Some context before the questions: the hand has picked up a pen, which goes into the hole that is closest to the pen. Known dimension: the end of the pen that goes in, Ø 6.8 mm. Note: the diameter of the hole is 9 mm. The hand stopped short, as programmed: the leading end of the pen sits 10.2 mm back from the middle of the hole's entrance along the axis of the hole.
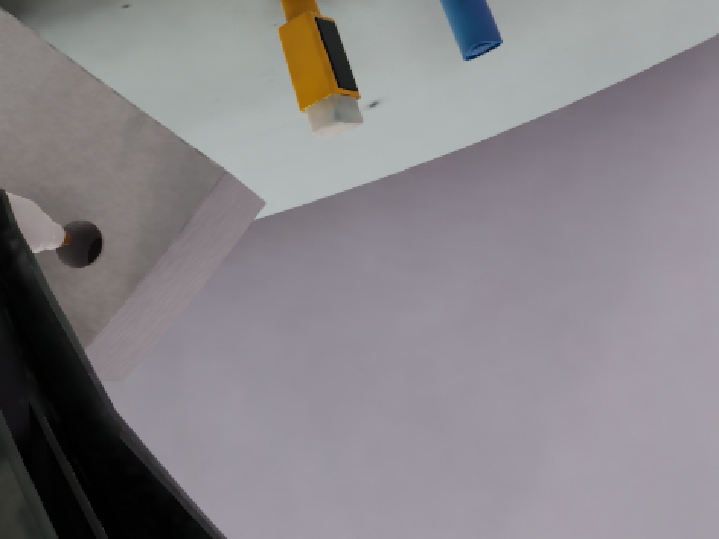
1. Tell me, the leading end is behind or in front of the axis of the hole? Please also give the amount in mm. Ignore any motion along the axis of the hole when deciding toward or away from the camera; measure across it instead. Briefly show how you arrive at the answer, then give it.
Leading end at (66, 239), hole at (78, 244)
Gap along the axis ≈ 10.2 mm
Pushed straight in, it lands at (89, 247)
Its miss has a component of 11.5 px toward the viewer
Scale that way ≈ 5.1 px/mm
Offset = 11.5 / 5.1 = 2.3 mm
Answer: In front, 2.3 mm
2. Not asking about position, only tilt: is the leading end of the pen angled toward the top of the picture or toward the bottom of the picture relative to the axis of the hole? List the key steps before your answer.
Leading end at (66, 239)
10 mm back along its center line: (40, 232)
If it were straight, that would be at (39, 229)
The difference has a component of 3.0 px toward the bottom of the picture
At about 6.25 px/mm, that's 3.0 / 6.25 = 0.5 mm
Its back end leans asin(0.5 / 10) = 3° that way, so its leading end points toward the top of the picture
Answer: Up
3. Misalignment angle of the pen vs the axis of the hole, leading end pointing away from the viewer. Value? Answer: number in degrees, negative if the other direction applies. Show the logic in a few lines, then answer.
Leading end at (66, 239)
10 mm back along its center line: (40, 232)
If it were straight, that would be at (39, 229)
The difference has a component of 1.6 px toward the viewer
At about 5.62 px/mm, that's 1.6 / 5.62 = 0.3 mm
Its back end leans asin(0.3 / 10) = 2° that way, so its leading end points away from the viewer
Answer: 2
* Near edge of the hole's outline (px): (100, 251)
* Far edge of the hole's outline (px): (57, 236)
